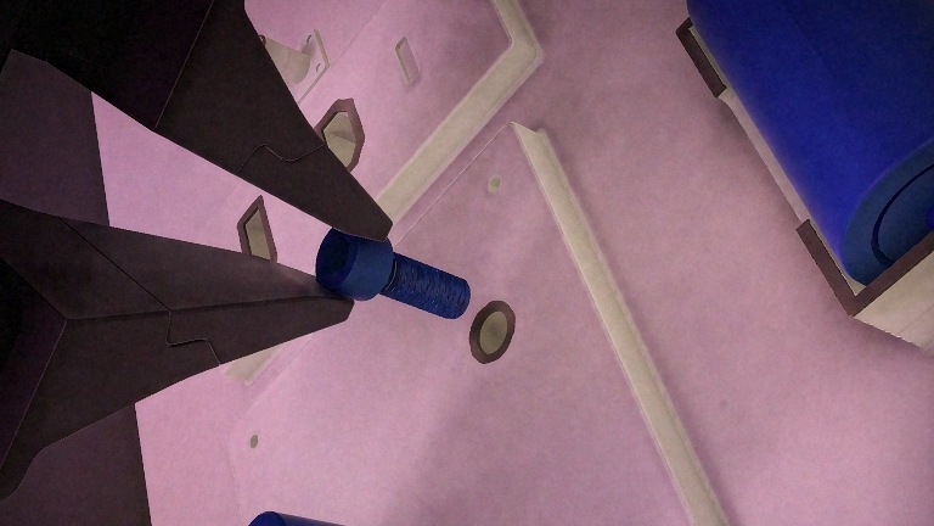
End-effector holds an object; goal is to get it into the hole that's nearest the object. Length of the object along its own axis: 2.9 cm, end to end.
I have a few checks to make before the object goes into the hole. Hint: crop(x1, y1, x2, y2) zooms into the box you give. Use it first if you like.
crop(310, 150, 550, 390)
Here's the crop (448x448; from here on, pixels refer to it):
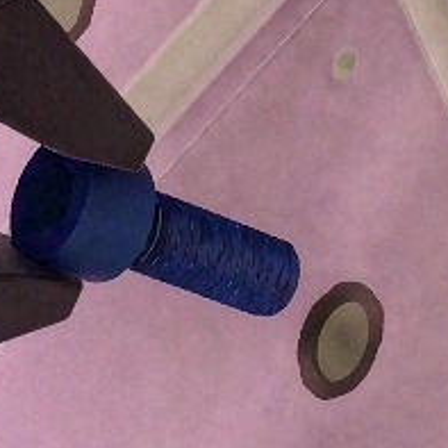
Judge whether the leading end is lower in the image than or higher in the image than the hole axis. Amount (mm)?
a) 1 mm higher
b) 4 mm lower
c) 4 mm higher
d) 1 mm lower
c
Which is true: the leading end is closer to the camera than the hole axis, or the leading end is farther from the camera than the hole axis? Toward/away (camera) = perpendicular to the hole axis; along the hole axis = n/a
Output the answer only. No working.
Closer
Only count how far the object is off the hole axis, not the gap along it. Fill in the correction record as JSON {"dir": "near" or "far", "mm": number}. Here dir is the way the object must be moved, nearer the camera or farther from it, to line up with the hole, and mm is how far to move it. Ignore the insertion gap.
{"dir": "far", "mm": 1}
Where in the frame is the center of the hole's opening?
(339, 340)
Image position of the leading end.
(273, 279)
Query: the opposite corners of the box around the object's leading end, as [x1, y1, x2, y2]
[245, 240, 300, 318]
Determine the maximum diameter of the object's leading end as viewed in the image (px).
81
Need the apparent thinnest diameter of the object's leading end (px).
50
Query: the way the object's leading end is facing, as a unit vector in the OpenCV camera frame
[0.74, 0.28, 0.61]
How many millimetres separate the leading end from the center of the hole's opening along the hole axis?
12 mm
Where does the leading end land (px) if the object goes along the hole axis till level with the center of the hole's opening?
(358, 308)
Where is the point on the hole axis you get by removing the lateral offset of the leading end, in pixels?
(254, 312)
